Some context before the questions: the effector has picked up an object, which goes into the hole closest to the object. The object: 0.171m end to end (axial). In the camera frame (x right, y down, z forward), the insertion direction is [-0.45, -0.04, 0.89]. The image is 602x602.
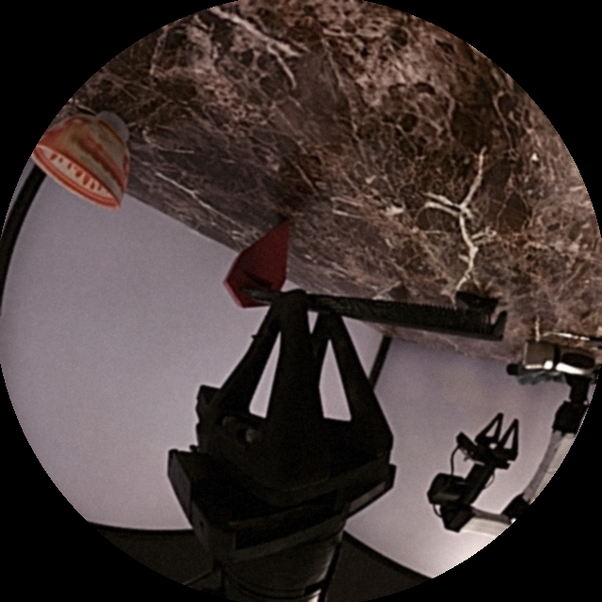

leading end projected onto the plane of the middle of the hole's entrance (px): (248, 294)
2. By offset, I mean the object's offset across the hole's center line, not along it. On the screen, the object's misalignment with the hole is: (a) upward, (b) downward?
(b) downward
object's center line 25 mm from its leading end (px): (261, 296)
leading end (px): (248, 294)
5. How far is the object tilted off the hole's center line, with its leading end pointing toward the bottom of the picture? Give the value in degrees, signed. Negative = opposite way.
-2
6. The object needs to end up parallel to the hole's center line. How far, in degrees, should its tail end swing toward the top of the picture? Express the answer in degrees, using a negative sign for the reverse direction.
2
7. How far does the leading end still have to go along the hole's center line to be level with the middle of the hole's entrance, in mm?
Unclear from this far: roughly 0 to 13 mm. A closer look would settle it.
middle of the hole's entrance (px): (257, 279)
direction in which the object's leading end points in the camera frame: [-0.59, -0.07, 0.80]
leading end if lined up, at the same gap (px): (258, 279)
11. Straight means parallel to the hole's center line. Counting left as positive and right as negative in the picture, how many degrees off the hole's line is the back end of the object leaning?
-9°
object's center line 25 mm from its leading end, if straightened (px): (256, 294)
